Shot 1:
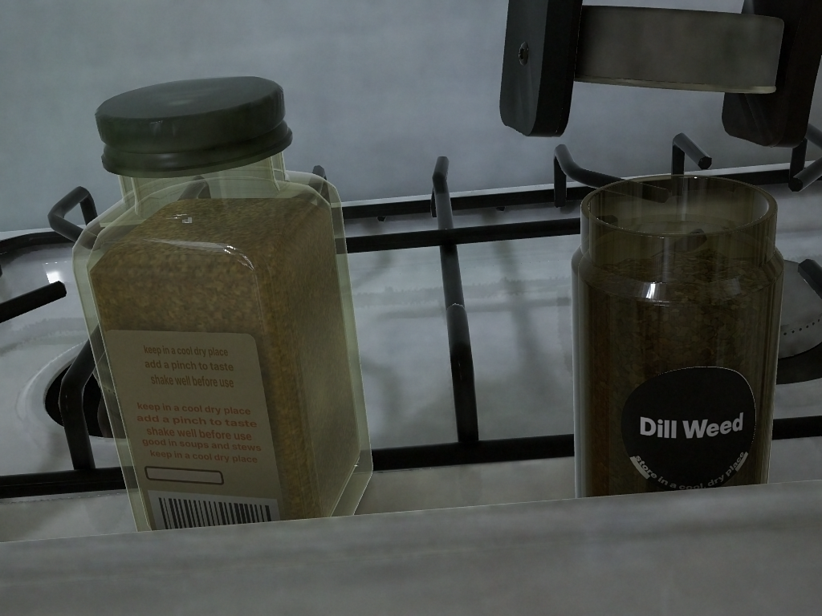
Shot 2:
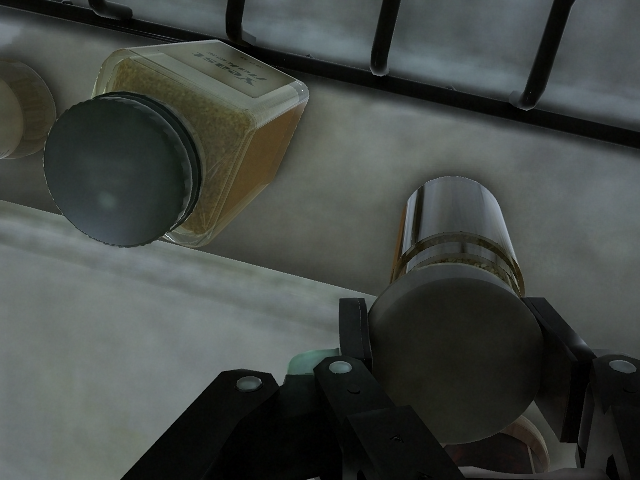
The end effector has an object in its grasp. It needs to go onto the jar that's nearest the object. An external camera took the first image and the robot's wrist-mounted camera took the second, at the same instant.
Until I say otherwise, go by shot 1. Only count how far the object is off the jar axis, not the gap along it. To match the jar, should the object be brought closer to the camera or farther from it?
Closer
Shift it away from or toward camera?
Toward
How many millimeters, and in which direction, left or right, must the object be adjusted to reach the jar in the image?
4.8 mm, right
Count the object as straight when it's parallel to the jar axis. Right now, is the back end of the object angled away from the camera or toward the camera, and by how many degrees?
Away from the camera, 11 degrees
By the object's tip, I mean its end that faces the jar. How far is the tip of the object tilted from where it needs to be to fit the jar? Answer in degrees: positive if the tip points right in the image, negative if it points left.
-6°
